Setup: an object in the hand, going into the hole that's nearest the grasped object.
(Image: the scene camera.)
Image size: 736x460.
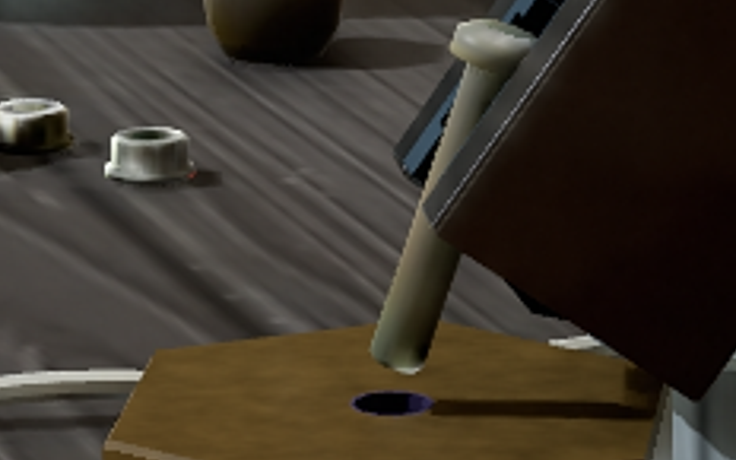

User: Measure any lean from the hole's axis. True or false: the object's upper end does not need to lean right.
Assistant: true
